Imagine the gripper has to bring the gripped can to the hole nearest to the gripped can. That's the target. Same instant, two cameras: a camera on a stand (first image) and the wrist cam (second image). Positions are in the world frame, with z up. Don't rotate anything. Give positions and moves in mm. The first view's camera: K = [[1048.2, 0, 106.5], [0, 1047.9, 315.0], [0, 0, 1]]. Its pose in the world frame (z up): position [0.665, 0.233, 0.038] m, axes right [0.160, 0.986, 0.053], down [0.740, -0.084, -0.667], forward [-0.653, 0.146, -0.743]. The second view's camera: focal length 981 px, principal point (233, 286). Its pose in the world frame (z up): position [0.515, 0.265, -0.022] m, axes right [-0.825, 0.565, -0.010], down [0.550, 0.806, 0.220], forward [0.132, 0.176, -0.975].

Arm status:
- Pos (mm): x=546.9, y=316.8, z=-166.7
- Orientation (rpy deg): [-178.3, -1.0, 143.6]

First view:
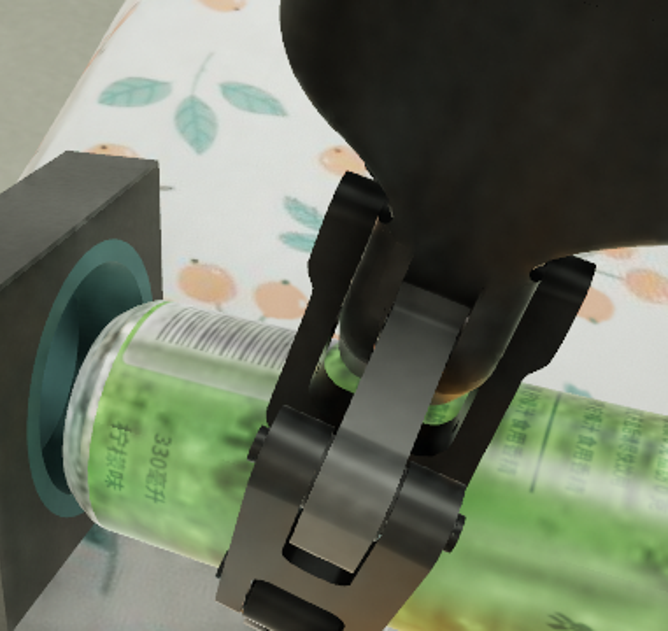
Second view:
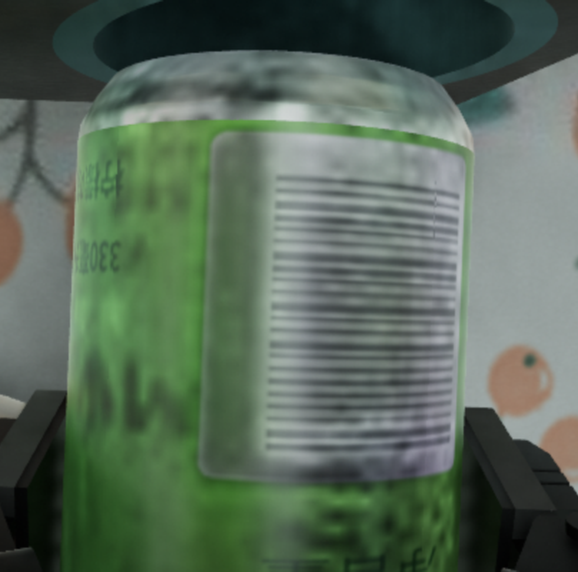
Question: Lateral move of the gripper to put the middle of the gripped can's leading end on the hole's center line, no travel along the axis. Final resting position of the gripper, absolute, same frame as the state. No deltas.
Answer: x=543.4, y=317.5, z=-161.5
